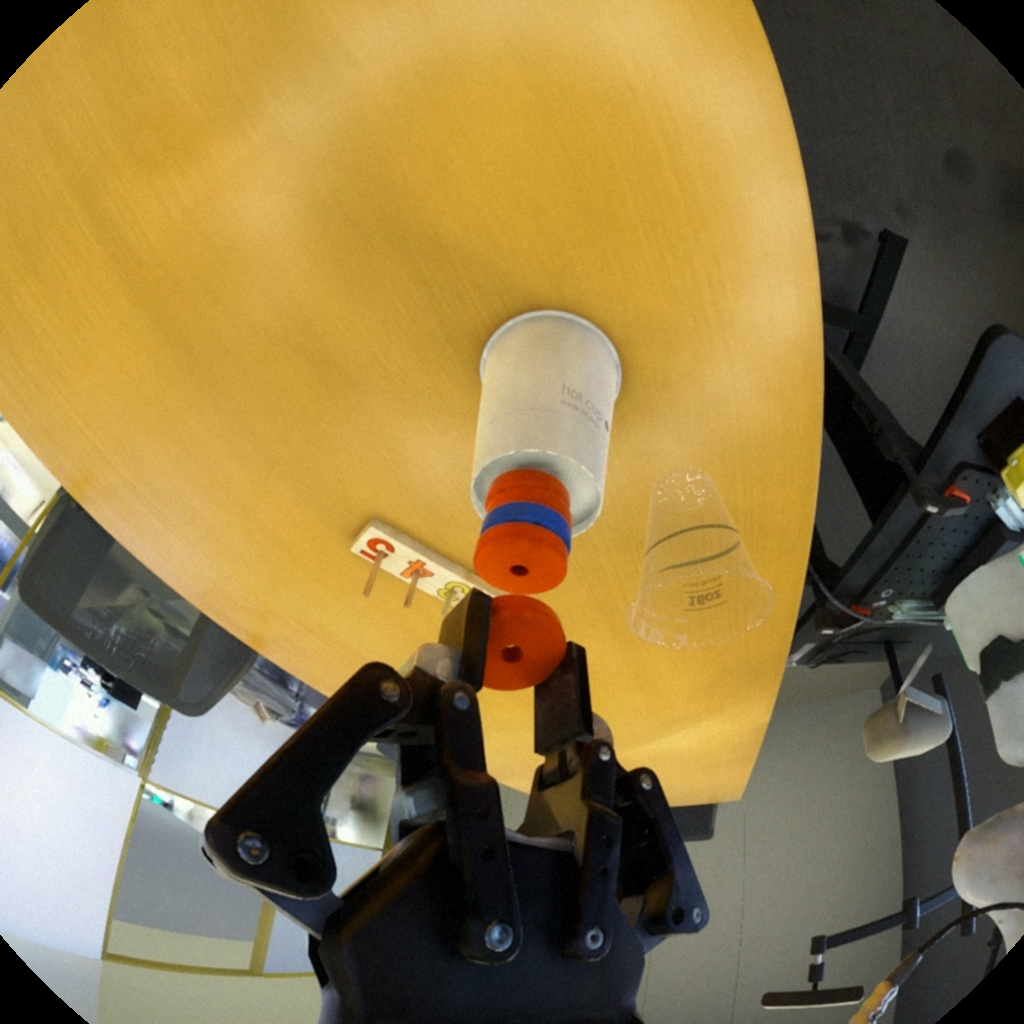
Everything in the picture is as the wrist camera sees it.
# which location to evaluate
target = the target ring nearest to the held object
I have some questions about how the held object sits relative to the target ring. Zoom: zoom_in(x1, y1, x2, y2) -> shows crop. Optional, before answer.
zoom_in(390, 480, 600, 690)
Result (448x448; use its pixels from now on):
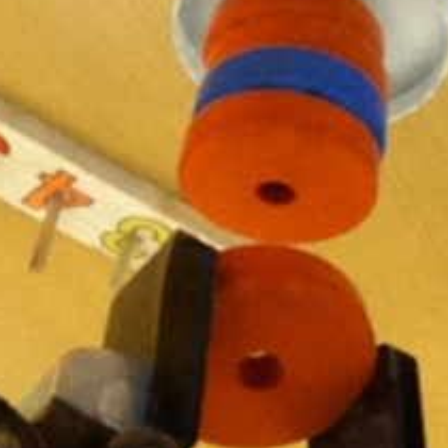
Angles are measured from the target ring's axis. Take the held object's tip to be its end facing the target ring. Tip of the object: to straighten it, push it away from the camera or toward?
Toward
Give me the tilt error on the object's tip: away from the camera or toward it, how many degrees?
Away from the camera, 25.9°
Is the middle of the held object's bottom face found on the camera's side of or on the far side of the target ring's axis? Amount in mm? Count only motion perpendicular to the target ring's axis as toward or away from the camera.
2.3 mm to the camera's side
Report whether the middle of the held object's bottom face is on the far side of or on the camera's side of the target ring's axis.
camera's side
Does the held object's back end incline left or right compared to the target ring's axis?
right
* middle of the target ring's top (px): (275, 194)
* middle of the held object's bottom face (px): (254, 333)
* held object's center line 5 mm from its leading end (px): (257, 352)
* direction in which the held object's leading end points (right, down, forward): [-0.10, -0.39, 0.91]
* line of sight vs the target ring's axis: 55.6°
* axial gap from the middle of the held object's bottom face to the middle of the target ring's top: 29.8 mm
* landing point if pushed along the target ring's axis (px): (275, 187)
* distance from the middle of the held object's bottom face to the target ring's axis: 2.3 mm
